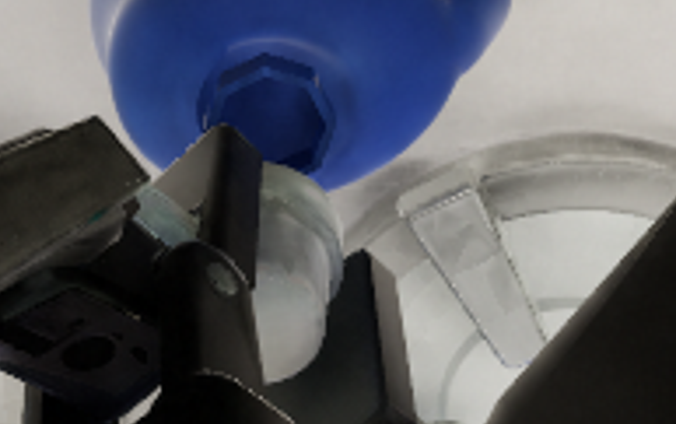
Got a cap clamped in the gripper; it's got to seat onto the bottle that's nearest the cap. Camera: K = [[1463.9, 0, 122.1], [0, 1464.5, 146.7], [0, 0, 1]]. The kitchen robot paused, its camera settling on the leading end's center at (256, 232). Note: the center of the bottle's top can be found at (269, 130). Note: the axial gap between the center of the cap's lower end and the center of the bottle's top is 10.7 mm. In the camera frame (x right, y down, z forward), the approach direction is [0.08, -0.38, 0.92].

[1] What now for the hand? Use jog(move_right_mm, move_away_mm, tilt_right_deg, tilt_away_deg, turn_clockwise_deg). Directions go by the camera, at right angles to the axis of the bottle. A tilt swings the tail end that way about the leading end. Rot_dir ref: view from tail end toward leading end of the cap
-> jog(2.1, -11.7, 1, -7, 0)
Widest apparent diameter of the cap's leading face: 170 px
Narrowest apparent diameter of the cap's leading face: 142 px
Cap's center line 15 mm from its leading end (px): (254, 292)
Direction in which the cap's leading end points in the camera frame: [0.10, -0.50, 0.86]
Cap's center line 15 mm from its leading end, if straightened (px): (257, 280)
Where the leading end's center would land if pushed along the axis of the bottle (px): (256, 201)
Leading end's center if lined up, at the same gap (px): (270, 157)
